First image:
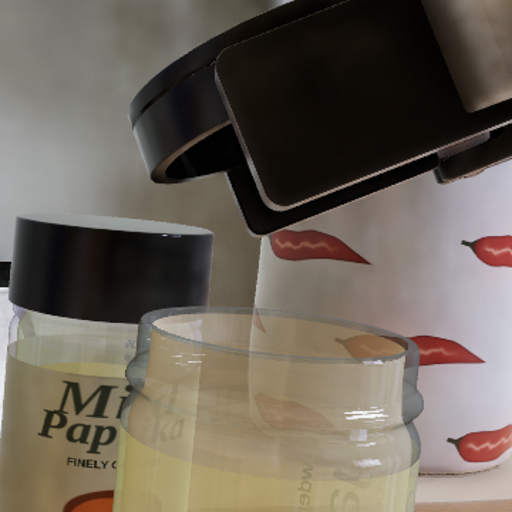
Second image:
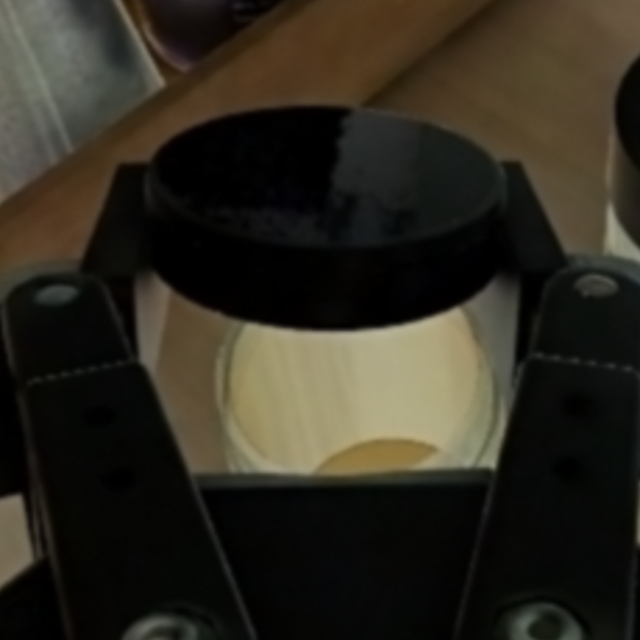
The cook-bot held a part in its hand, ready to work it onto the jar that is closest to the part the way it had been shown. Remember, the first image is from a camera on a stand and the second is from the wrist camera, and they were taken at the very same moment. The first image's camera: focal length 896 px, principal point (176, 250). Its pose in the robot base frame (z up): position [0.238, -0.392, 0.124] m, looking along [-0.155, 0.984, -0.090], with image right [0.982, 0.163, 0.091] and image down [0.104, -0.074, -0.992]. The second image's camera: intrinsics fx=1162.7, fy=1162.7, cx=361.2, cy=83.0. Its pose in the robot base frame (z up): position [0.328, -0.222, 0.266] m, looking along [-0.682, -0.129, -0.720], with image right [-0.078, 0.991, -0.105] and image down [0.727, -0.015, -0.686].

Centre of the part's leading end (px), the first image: (297, 122)
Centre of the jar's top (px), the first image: (277, 329)
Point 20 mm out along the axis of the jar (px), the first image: (290, 205)
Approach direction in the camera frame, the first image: [-0.09, 0.99, 0.09]
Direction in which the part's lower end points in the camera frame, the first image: [0.37, 0.93, -0.09]
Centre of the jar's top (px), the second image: (351, 361)
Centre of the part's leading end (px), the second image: (324, 239)
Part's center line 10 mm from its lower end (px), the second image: (326, 174)
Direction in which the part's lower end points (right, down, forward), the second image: [-0.04, 0.94, 0.33]
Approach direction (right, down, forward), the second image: [0.10, 0.69, 0.72]
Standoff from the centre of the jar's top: 33.3 mm
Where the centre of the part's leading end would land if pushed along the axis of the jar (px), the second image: (351, 360)
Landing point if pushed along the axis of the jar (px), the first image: (276, 329)

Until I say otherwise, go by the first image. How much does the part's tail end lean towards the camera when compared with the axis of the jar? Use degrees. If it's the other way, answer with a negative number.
-7.3

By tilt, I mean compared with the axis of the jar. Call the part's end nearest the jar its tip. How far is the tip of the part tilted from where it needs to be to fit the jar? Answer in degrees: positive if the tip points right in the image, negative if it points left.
+27.7°

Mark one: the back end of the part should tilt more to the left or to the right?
right
